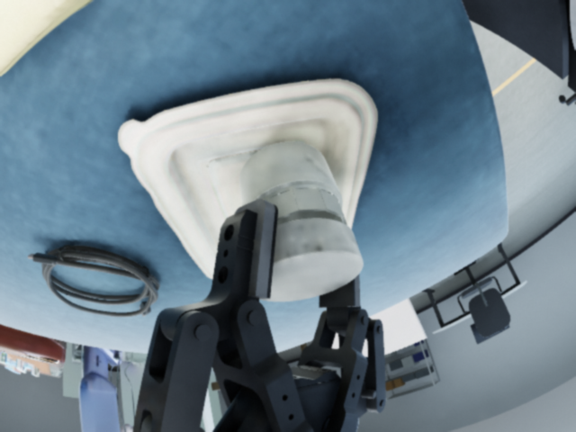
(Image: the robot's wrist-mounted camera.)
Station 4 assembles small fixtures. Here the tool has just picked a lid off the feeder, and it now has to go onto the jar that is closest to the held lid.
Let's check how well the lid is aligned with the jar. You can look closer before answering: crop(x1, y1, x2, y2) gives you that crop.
crop(200, 150, 380, 330)
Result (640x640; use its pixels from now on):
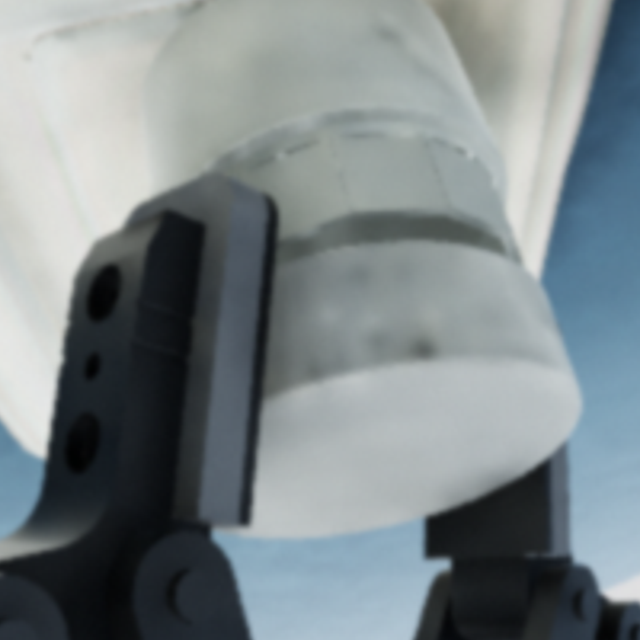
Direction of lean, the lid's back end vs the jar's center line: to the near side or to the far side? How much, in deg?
0.6° to the far side
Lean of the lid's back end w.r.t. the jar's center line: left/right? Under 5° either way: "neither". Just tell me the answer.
neither
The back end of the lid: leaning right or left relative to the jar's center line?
Left
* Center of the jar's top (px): x=360, y=318
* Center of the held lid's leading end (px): x=351, y=357
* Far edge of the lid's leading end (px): x=373, y=431
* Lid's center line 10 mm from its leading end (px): x=367, y=425
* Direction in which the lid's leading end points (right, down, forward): [-0.18, -0.80, 0.57]
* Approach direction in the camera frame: [-0.21, -0.79, 0.58]
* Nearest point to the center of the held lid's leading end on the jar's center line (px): x=369, y=351
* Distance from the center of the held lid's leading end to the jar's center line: 2.6 mm
